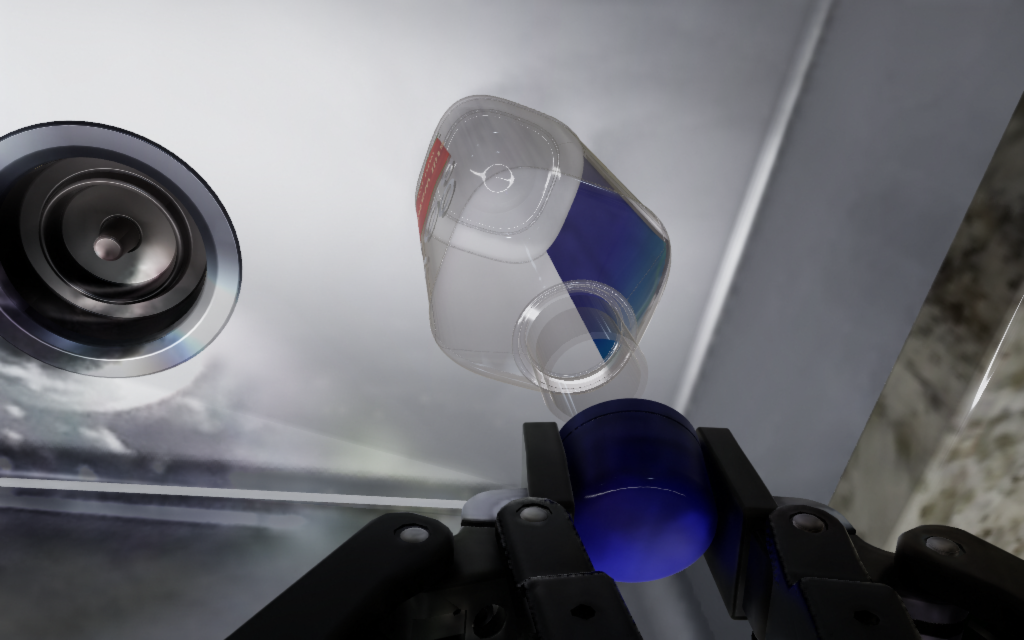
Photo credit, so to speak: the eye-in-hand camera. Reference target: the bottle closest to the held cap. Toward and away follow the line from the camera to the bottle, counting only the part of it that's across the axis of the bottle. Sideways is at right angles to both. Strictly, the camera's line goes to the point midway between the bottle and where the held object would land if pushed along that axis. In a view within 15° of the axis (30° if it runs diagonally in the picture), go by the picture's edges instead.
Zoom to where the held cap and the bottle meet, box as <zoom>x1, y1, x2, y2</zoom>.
<zoom>460, 210, 750, 500</zoom>
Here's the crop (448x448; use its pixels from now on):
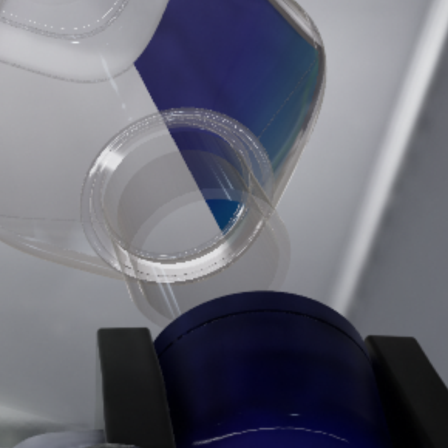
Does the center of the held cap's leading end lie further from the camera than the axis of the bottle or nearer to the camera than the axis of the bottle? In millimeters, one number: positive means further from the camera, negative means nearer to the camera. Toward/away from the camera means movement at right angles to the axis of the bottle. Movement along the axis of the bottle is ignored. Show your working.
Leading end at [254, 378], bottle at [208, 263]
Gap along the axis ≈ 20.5 mm
Pushed straight on, it lands at [217, 298]
Its miss has a component of 35.3 px further from the camera
Scale that way ≈ 5.56 px/mm
Offset = 35.3 / 5.56 = 6.3 mm
Answer: 6.3
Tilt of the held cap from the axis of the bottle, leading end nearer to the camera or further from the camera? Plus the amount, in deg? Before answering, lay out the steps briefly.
Leading end at [254, 378]
10 mm back along its center line: [263, 432]
If it were straight, that would be at [275, 424]
The difference has a component of 3.5 px further from the camera
At about 6.0 px/mm, that's 3.5 / 6.0 = 0.6 mm
Its rear end leans asin(0.6 / 10) = 3° that way, so its leading end points nearer to the camera
Answer: nearer, 3°
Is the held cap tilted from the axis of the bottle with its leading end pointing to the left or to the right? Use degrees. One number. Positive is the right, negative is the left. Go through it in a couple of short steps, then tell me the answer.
Leading end at [254, 378]
10 mm back along its center line: [263, 432]
If it were straight, that would be at [275, 424]
The difference has a component of 14.8 px to the left
At about 7.77 px/mm, that's 14.8 / 7.77 = 1.9 mm
Its rear end leans asin(1.9 / 10) = 11° that way, so its leading end points to the right
Answer: 11
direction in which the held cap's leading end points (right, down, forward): [0.00, -0.55, 0.83]
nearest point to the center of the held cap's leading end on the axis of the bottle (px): [245, 341]
